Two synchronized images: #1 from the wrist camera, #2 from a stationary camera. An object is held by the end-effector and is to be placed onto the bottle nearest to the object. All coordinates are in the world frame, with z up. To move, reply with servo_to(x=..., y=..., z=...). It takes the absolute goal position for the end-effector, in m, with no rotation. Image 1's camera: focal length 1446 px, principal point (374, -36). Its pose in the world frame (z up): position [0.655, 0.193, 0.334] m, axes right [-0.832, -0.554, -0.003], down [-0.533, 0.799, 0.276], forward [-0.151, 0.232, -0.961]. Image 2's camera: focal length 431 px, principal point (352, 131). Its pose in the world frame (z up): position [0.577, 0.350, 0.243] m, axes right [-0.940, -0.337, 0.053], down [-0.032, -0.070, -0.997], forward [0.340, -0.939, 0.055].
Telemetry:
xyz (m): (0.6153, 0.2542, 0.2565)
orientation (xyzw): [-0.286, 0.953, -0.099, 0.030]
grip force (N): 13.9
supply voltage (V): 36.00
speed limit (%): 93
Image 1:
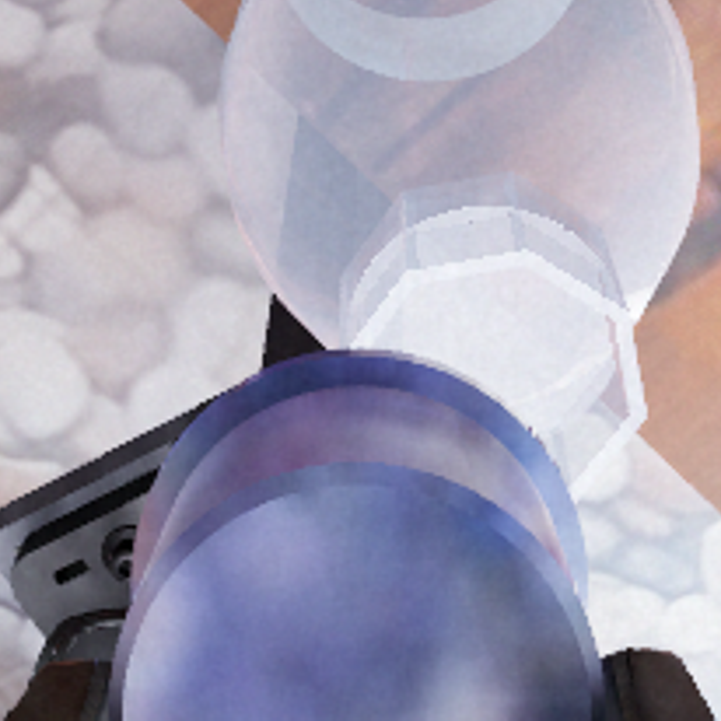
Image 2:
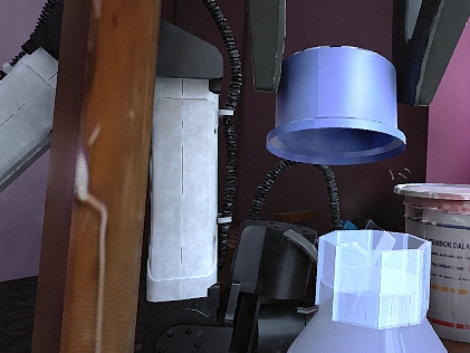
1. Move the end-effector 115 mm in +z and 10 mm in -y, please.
servo_to(x=0.6153, y=0.2442, z=0.3715)

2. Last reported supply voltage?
36.00 V

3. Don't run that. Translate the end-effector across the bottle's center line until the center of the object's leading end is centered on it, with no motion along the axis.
servo_to(x=0.6065, y=0.2467, z=0.2565)
